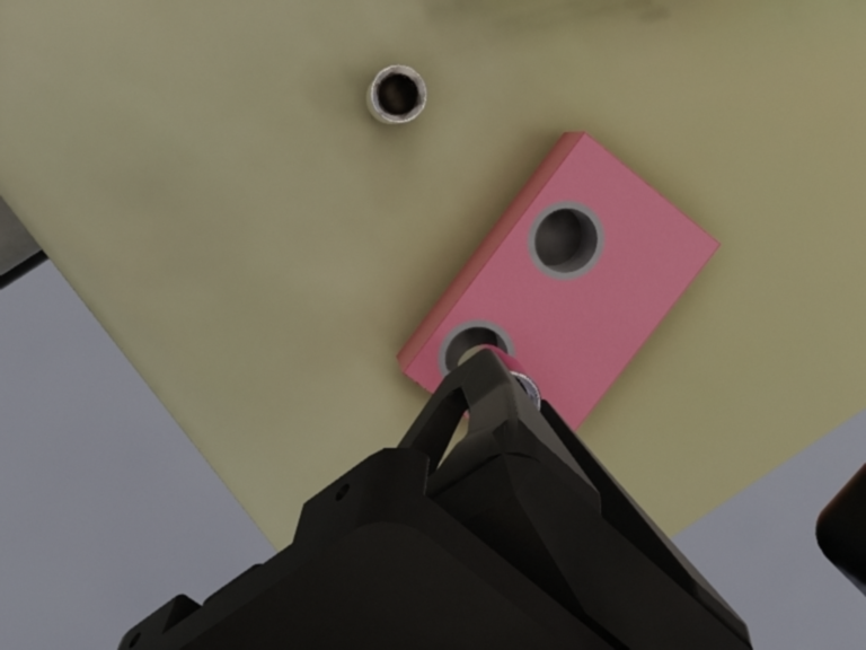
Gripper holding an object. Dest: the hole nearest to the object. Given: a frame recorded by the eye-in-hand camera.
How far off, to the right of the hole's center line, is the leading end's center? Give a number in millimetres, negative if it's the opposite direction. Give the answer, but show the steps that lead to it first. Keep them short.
Leading end at (483, 370), hole at (476, 358)
Gap along the axis ≈ 21.4 mm
Pushed straight in, it lands at (469, 351)
Its miss has a component of 7.9 px to the left
Scale that way ≈ 3.49 px/mm
Offset = 7.9 / 3.49 = 2.3 mm
Final answer: -2.3
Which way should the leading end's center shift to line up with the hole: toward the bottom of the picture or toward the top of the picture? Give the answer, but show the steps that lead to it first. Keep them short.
Leading end at (483, 370), hole at (476, 358)
Gap along the axis ≈ 21.4 mm
Pushed straight in, it lands at (469, 351)
Its miss has a component of 6.9 px toward the top of the picture
Scale that way ≈ 3.45 px/mm
Offset = 6.9 / 3.45 = 2.0 mm
Final answer: Down
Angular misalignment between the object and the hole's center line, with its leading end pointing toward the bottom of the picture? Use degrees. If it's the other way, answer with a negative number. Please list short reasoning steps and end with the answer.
Leading end at (483, 370)
10 mm back along its center line: (491, 384)
If it were straight, that would be at (490, 380)
The difference has a component of 3.6 px toward the bottom of the picture
At about 3.9 px/mm, that's 3.6 / 3.9 = 0.9 mm
Its tail end leans asin(0.9 / 10) = 5° that way, so its leading end points toward the top of the picture
Final answer: -5
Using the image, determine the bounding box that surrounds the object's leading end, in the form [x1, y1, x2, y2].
[456, 344, 510, 396]
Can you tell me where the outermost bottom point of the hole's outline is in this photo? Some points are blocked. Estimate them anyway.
(476, 389)
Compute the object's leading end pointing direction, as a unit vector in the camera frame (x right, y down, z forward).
[-0.15, -0.29, 0.95]
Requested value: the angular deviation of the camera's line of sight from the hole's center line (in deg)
17
